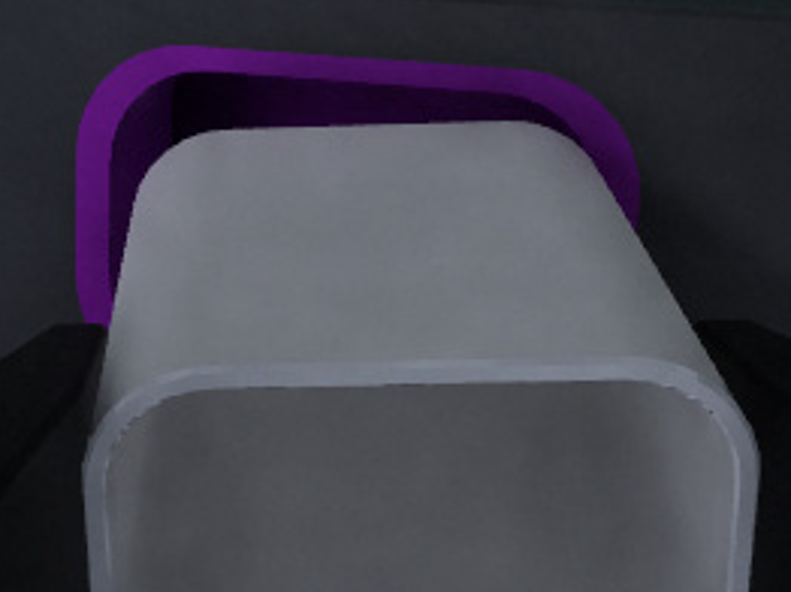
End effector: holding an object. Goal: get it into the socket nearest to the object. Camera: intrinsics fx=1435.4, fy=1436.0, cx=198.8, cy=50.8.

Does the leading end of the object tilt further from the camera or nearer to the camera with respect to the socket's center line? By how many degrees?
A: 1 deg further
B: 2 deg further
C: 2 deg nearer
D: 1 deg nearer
C

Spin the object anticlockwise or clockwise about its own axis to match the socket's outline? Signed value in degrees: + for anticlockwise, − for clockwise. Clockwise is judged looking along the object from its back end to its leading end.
-3

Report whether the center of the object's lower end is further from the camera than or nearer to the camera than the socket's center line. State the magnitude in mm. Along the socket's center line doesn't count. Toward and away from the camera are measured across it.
Nearer, 1 mm

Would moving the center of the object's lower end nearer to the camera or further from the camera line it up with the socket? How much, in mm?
Further, 1 mm

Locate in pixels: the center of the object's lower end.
(367, 261)

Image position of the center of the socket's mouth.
(342, 240)

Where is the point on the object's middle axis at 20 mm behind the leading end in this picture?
(387, 375)

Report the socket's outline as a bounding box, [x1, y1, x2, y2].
[108, 71, 597, 409]

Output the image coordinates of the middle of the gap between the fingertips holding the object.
(367, 392)

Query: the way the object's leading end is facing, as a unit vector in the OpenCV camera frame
[0.04, -0.30, 0.95]

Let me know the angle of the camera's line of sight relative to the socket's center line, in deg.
21 deg

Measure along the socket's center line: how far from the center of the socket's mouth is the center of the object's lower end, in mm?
5 mm

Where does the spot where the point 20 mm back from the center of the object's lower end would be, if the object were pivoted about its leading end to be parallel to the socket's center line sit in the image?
(338, 350)
